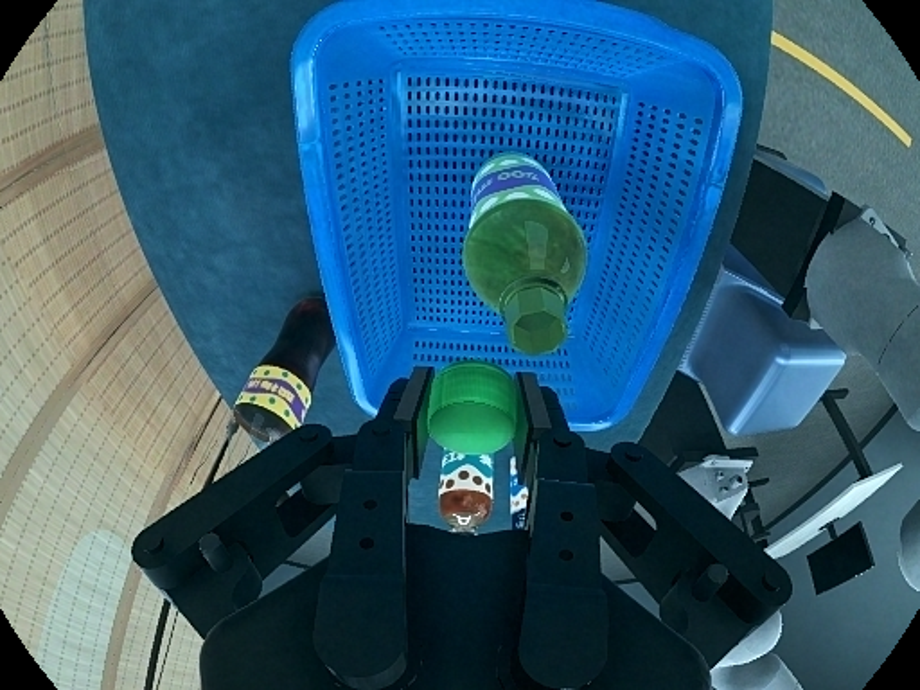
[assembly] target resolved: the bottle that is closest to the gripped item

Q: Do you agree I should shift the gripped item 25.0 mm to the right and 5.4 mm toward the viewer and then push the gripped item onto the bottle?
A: No. Swing the gripped item's rear end 3.6 deg away from the viewer, pivoting on its leading end. Then make that move, and guide it straight on.
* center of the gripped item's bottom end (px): [473, 391]
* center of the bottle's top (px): [537, 333]
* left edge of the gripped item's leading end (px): [432, 392]
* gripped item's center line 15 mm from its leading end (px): [471, 423]
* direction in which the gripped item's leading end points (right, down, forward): [0.07, -0.62, 0.78]
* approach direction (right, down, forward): [0.06, -0.67, 0.74]
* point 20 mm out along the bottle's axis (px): [543, 369]
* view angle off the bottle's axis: 40.5 deg
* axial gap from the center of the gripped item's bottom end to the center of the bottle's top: 24.0 mm
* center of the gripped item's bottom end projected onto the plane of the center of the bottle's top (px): [476, 346]
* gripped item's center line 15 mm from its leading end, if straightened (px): [472, 425]
